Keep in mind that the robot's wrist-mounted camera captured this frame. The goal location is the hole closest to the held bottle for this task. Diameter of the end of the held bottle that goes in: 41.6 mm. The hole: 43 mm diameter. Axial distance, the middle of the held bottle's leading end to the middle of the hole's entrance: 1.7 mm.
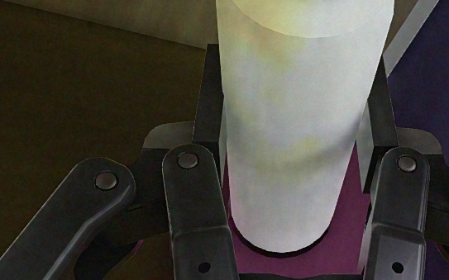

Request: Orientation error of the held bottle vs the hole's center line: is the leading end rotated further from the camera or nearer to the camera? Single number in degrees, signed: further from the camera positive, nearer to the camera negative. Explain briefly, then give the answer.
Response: Leading end at (283, 202)
50 mm back along its center line: (290, 143)
If it were straight, that would be at (292, 145)
The difference has a component of 1.7 px further from the camera
At about 2.7 px/mm, that's 1.7 / 2.7 = 0.6 mm
Its rear end leans asin(0.6 / 50) = 1° that way, so its leading end points nearer to the camera
Answer: -1
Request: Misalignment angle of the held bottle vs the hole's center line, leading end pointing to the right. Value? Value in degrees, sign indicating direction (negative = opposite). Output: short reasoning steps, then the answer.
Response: Leading end at (283, 202)
50 mm back along its center line: (290, 143)
If it were straight, that would be at (292, 145)
The difference has a component of 2.6 px to the left
At about 3.01 px/mm, that's 2.6 / 3.01 = 0.9 mm
Its rear end leans asin(0.9 / 50) = 1° that way, so its leading end points to the right
Answer: 1
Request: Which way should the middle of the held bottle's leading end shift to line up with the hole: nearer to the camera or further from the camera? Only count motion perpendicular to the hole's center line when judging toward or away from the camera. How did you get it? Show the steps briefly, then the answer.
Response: Leading end at (283, 202), hole at (281, 205)
Gap along the axis ≈ 1.7 mm
Pushed straight in, it lands at (282, 203)
Its miss has a component of 1.9 px further from the camera
Scale that way ≈ 2.37 px/mm
Offset = 1.9 / 2.37 = 0.8 mm
Answer: nearer
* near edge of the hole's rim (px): (272, 259)
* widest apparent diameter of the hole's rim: 107 px
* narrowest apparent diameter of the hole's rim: 101 px
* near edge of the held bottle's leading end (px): (274, 253)
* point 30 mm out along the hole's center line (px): (287, 174)
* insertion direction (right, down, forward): [-0.12, 0.56, 0.82]
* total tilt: 1 degree
